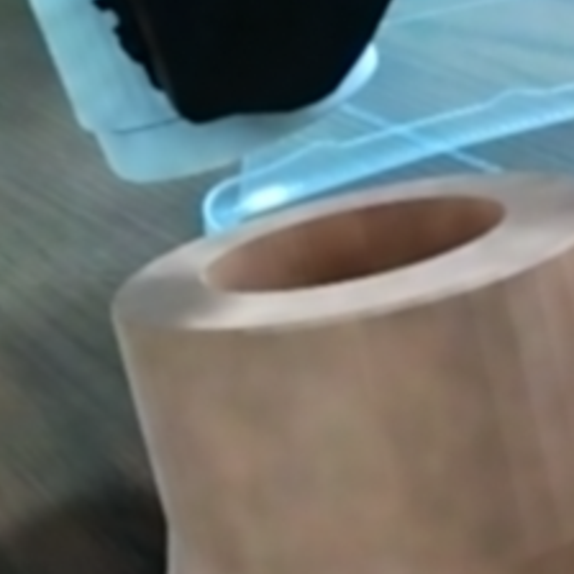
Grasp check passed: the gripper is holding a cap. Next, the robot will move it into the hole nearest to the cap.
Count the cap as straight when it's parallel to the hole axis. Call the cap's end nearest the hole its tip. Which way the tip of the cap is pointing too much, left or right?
It points too much to the right.
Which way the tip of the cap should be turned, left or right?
It should be turned to the left.
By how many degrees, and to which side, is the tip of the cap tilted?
8.7° to the right
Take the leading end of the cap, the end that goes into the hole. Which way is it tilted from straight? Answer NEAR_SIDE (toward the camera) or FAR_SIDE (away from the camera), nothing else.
FAR_SIDE
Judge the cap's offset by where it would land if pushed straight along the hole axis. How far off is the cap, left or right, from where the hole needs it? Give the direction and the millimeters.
7.3 mm left
